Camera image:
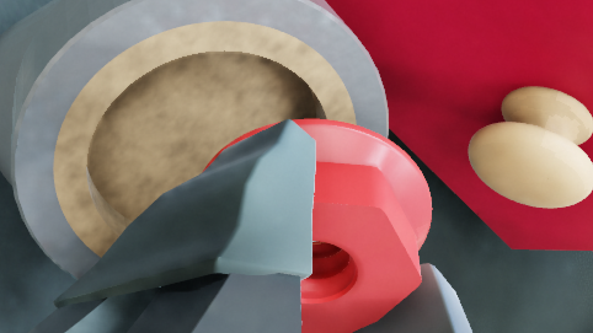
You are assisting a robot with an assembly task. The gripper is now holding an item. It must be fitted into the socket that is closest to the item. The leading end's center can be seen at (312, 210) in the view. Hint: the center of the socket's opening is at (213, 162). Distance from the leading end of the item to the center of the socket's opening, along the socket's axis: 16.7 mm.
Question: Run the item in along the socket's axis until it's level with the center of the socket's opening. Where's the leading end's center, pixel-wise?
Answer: (282, 153)
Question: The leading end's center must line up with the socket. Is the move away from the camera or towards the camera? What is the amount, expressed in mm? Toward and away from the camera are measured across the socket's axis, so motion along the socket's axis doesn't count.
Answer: Towards, 4 mm
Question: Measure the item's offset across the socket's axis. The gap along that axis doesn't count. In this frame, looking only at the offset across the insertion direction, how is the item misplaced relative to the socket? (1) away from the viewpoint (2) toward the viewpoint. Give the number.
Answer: 1
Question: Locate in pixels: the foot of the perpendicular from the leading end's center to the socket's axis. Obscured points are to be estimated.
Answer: (235, 222)
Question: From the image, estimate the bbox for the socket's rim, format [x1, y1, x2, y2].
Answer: [87, 51, 330, 260]
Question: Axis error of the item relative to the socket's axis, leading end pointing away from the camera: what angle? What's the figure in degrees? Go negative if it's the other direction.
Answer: -1
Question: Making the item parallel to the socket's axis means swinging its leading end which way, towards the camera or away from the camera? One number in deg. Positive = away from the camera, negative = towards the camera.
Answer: +1
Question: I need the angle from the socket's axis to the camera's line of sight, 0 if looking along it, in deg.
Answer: 34°
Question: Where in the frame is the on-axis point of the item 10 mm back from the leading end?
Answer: (311, 260)
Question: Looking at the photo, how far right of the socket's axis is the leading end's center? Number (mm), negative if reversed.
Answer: +11
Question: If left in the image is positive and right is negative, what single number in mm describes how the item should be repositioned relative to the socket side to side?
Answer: +11 mm
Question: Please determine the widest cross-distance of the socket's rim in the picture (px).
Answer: 248 px
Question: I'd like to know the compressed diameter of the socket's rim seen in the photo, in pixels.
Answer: 203 px
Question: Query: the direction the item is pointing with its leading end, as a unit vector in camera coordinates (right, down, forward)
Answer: [0.01, -0.59, 0.81]
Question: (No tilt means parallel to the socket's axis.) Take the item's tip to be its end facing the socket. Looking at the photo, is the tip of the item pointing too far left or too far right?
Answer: It's pointing too far right.
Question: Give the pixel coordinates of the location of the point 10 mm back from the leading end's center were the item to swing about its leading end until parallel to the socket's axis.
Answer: (333, 252)
